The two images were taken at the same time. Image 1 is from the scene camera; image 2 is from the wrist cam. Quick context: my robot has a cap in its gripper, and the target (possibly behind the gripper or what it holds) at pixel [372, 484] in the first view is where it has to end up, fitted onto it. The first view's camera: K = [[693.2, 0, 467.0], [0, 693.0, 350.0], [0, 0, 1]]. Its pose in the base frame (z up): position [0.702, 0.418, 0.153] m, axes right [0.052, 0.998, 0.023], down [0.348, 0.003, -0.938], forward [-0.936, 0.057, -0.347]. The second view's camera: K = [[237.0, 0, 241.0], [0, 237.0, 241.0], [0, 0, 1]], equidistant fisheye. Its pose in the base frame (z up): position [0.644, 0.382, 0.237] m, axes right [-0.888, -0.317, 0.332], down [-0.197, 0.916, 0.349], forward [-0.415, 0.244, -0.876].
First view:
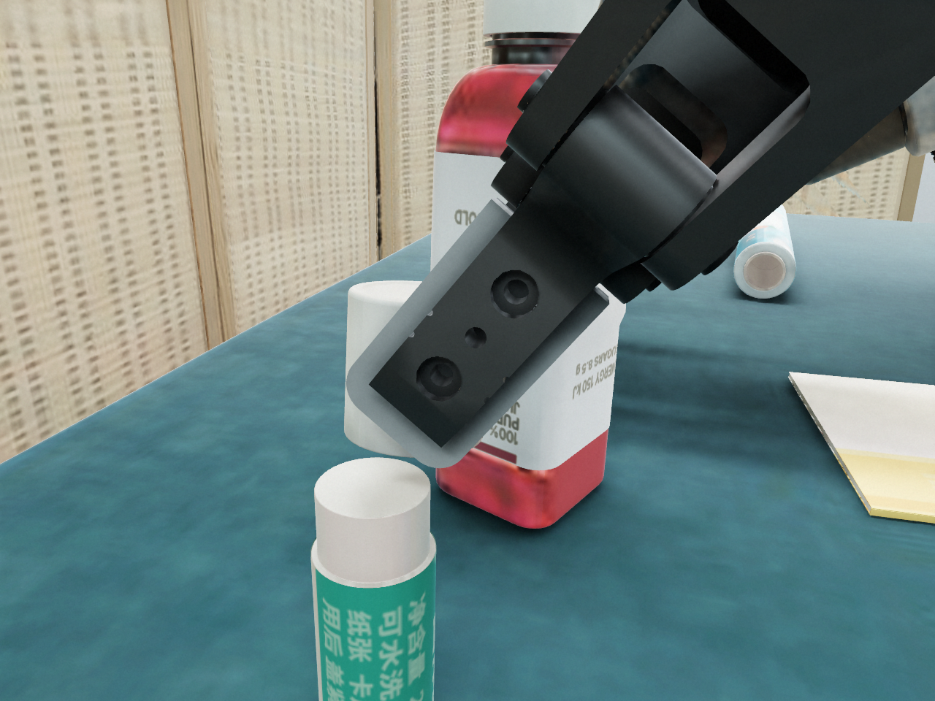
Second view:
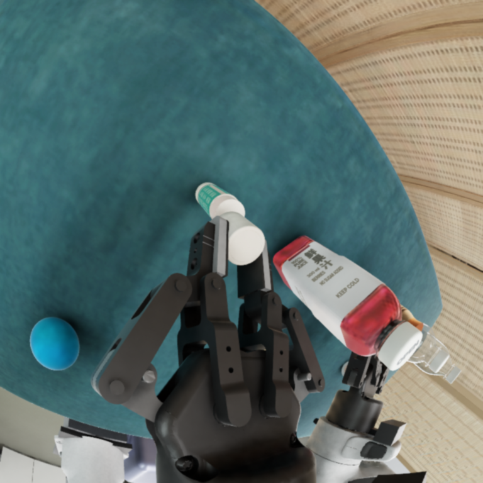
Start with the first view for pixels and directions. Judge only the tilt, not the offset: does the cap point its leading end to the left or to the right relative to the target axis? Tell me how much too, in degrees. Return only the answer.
3° left

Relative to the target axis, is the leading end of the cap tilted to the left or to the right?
left

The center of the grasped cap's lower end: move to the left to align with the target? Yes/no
yes

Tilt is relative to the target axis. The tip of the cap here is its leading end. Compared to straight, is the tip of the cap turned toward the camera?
Yes

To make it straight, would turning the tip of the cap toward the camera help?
No

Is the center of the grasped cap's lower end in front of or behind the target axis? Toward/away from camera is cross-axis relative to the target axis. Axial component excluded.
in front

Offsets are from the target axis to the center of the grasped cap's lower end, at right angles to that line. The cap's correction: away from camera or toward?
Away from the camera.
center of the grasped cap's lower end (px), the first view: [414, 431]
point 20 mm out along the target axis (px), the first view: [370, 388]
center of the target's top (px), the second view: [230, 214]
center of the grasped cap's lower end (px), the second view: [229, 229]
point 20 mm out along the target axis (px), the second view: [239, 222]
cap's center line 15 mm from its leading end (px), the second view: [238, 238]
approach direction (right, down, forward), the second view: [-0.33, -0.35, 0.88]
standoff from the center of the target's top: 12.4 mm
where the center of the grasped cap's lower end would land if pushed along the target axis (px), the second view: [224, 224]
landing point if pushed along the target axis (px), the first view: [414, 490]

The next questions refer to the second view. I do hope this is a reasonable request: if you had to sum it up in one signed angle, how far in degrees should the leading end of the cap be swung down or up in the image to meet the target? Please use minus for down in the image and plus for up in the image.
-5°
